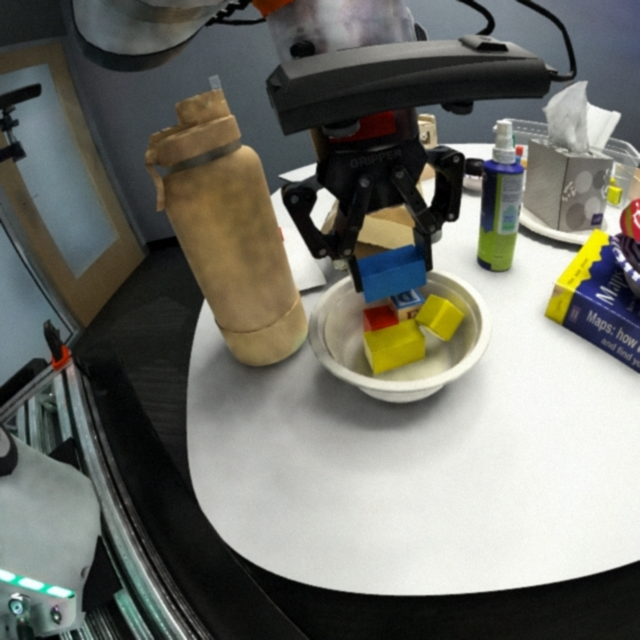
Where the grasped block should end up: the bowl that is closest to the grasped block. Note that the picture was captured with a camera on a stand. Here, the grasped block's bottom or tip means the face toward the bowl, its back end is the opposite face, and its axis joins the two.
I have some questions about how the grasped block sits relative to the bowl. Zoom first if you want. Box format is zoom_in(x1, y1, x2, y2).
zoom_in(260, 160, 600, 500)
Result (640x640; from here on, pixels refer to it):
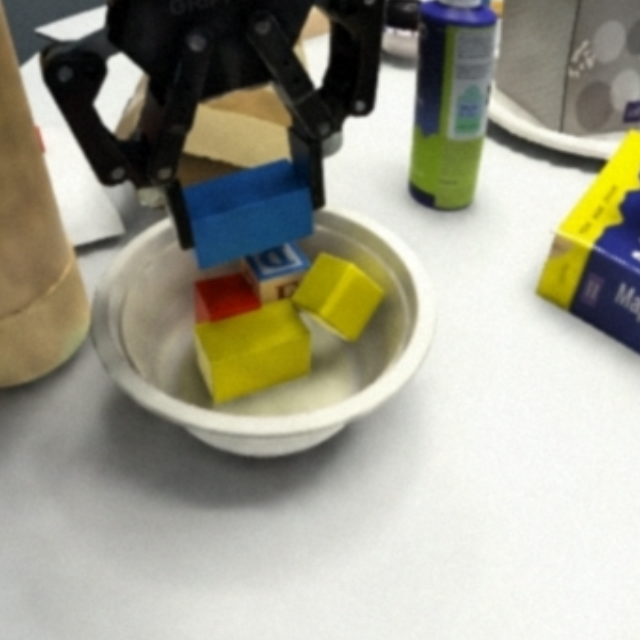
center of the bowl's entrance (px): (262, 290)
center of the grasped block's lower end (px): (247, 236)
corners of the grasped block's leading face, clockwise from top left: (183, 236), (290, 204), (314, 235), (199, 271)
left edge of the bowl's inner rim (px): (110, 296)
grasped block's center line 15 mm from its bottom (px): (244, 211)
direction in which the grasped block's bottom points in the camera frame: [0.23, 0.70, 0.68]
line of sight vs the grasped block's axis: 51°
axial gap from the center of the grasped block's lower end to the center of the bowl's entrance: 3.1 mm
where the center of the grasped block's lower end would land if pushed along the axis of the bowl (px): (248, 241)

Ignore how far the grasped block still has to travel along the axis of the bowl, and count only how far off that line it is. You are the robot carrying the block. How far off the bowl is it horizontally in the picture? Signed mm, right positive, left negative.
-5.6 mm

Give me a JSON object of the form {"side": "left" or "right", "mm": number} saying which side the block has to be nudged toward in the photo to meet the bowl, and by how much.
{"side": "right", "mm": 5.6}

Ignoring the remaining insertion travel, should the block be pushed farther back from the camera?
No.

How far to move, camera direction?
36.6 mm toward the camera.

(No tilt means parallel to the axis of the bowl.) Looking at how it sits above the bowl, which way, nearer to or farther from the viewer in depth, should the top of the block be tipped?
Away from the viewer

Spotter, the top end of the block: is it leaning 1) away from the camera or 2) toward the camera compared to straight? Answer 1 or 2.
2

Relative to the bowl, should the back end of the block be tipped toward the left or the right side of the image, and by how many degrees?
Toward the right side, 2 degrees

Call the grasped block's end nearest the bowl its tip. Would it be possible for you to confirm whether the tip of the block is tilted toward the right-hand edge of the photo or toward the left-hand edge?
It is tilted toward the right-hand edge.

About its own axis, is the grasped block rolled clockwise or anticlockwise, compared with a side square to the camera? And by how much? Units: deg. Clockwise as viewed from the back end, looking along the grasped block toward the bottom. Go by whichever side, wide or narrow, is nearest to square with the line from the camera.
17° anticlockwise
